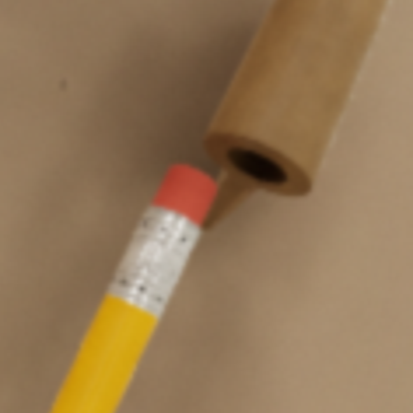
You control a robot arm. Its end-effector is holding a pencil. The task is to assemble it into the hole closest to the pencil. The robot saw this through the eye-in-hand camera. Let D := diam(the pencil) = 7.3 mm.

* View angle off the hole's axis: 68 degrees
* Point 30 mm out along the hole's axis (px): (160, 370)
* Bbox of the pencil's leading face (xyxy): [170, 162, 218, 189]
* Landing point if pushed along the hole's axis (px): (215, 135)
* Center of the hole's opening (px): (256, 166)
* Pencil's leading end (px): (194, 176)
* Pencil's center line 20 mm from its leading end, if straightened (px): (125, 319)
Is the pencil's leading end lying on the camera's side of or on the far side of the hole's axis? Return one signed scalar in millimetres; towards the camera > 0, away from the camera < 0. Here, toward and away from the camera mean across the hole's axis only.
4
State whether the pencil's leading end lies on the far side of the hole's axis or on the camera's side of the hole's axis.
Camera's side
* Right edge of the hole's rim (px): (286, 181)
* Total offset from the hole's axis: 8 mm
